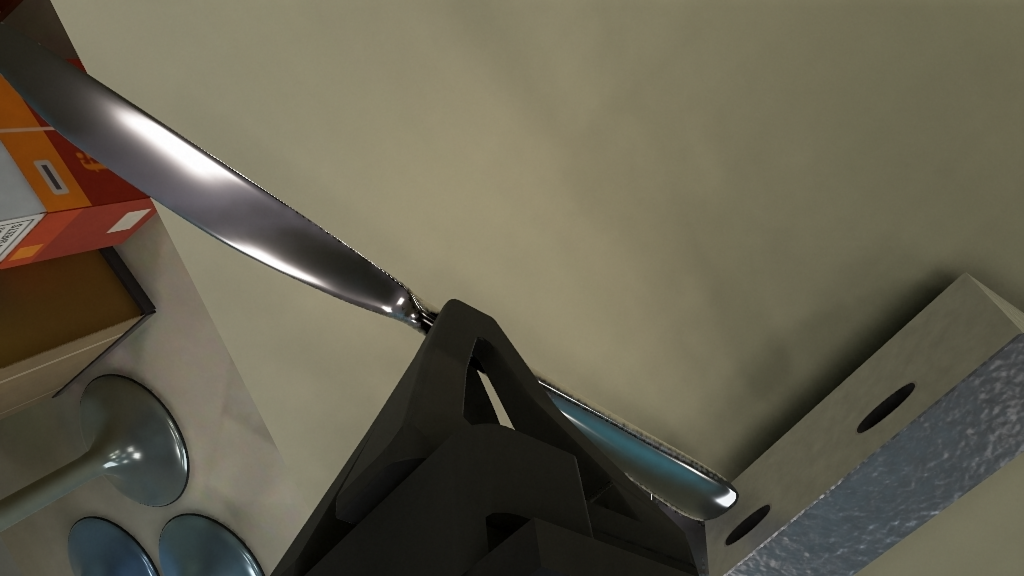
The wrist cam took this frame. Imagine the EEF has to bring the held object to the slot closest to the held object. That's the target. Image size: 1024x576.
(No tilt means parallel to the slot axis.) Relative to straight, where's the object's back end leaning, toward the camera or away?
It's leaning toward the camera.
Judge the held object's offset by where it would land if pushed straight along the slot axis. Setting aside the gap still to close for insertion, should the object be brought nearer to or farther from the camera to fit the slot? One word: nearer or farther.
nearer
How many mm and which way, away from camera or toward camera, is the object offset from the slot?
5.5 mm away from the camera.
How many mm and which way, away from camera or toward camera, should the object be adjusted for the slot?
5.5 mm toward the camera.
